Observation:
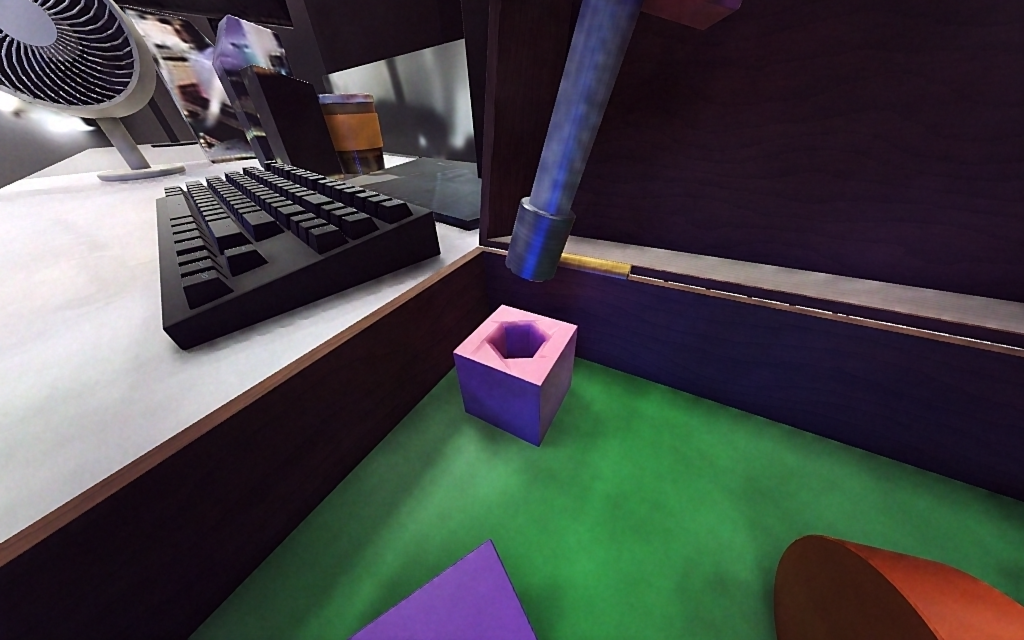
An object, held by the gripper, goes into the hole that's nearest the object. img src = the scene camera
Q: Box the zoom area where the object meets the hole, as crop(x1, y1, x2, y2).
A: crop(250, 10, 760, 520)
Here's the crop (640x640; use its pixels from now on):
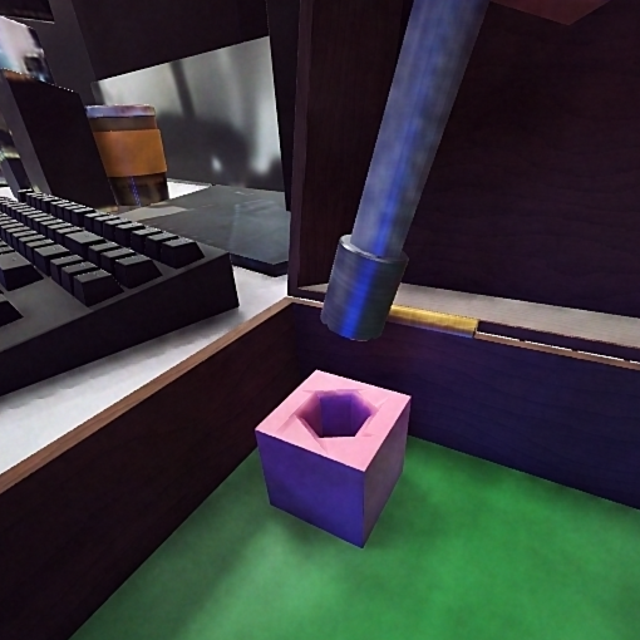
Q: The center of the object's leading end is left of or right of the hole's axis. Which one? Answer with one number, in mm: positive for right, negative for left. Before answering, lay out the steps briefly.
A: Leading end at (350, 324), hole at (336, 411)
Gap along the axis ≈ 22.7 mm
Pushed straight in, it lands at (351, 420)
Its miss has a component of 15.0 px right
Scale that way ≈ 4.56 px/mm
Offset = 15.0 / 4.56 = 3.3 mm
So: 3.3
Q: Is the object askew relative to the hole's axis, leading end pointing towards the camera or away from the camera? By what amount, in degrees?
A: away, 1 deg
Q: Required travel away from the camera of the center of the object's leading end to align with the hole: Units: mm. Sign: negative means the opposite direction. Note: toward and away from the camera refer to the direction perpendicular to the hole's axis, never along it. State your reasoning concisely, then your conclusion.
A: Leading end at (350, 324), hole at (336, 411)
Gap along the axis ≈ 22.7 mm
Pushed straight in, it lands at (351, 420)
Its miss has a component of 8.9 px towards the camera
Scale that way ≈ 2.95 px/mm
Offset = 8.9 / 2.95 = 3.0 mm
So: 3.0
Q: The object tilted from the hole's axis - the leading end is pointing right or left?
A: left
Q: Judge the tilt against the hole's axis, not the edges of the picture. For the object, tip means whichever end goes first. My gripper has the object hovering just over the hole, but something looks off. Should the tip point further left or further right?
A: Further right.
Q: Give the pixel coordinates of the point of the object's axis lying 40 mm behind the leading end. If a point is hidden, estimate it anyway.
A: (443, 24)
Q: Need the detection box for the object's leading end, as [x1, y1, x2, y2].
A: [320, 309, 381, 342]
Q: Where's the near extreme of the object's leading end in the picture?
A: (351, 340)
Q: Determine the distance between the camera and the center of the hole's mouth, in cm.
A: 8.3 cm
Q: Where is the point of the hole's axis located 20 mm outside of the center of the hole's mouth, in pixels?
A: (333, 330)
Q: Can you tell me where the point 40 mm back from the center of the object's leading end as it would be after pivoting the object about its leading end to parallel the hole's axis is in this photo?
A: (349, 13)
